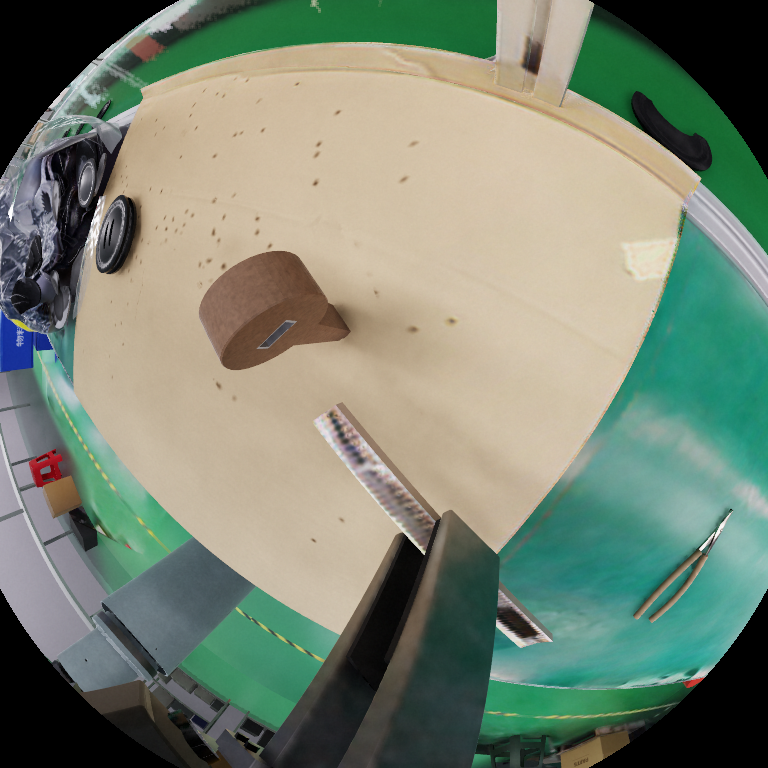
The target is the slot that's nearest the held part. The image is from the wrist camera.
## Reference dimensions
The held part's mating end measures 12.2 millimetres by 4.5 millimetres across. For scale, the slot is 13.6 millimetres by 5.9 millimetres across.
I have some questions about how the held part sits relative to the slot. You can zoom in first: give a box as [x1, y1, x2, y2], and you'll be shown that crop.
[220, 220, 460, 460]
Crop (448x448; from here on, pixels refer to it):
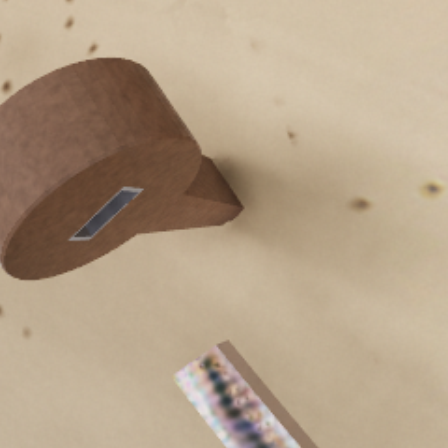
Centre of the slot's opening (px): (105, 214)
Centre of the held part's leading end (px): (196, 354)
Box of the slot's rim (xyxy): [72, 190, 139, 237]
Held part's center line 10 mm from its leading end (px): (230, 398)
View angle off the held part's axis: 82°
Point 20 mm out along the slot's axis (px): (161, 305)
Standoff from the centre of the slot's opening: 30.4 mm
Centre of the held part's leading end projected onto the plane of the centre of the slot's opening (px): (111, 220)
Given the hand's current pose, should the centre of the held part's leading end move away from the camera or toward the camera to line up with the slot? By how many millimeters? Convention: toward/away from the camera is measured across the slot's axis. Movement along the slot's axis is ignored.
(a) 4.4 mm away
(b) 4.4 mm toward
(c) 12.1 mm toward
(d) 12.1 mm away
b
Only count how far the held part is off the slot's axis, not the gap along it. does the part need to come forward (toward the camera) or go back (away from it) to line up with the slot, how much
forward, 4.4 mm
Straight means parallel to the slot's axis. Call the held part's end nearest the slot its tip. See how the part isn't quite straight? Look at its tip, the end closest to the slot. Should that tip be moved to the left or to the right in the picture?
Right
